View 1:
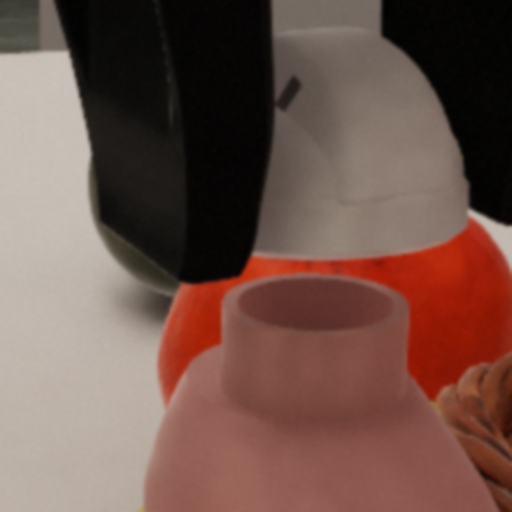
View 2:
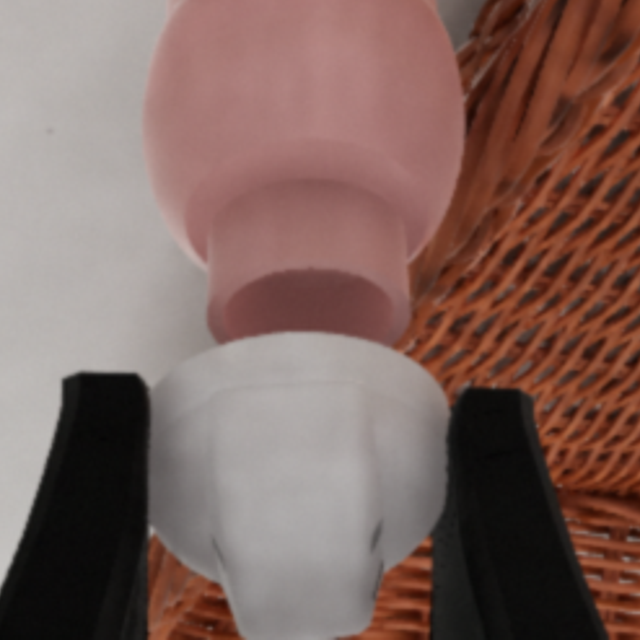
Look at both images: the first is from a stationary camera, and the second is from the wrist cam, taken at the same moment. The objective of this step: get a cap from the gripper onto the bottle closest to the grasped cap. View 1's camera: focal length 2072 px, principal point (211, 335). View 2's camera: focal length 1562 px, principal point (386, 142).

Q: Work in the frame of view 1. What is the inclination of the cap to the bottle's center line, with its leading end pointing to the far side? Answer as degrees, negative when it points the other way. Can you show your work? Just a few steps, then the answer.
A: If it were straight, the cap would be seen about 72° from end-on
It's seen about 78° from end-on
Its back end leans 78 - 72 = 6° to the far side, so its leading end points to the near side
Answer: -6
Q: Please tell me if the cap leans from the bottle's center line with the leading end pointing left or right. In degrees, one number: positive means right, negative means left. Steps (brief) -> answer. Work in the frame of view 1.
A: Leading end at (323, 229)
10 mm back along its center line: (322, 128)
If it were straight, that would be at (326, 130)
The difference has a component of 3.5 px left
At about 10.36 px/mm, that's 3.5 / 10.36 = 0.3 mm
Its back end leans asin(0.3 / 10) = 2° that way, so its leading end points right
Answer: 2
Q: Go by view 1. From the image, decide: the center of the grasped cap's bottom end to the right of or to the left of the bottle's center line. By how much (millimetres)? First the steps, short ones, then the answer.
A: Leading end at (323, 229), bottle at (315, 303)
Gap along the axis ≈ 9.0 mm
Pushed straight on, it lands at (320, 315)
Its miss has a component of 5.7 px right
Scale that way ≈ 9.96 px/mm
Offset = 5.7 / 9.96 = 0.6 mm
Answer: Right, 0.6 mm
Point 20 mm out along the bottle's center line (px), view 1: (321, 111)
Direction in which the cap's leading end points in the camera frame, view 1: [0.02, 0.96, 0.26]
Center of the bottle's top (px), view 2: (308, 318)
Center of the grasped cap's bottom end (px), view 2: (294, 422)
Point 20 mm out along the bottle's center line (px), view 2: (312, 516)
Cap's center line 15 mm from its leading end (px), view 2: (300, 571)
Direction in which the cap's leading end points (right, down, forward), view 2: [-0.07, -0.70, 0.71]
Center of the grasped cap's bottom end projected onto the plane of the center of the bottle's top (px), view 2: (293, 338)
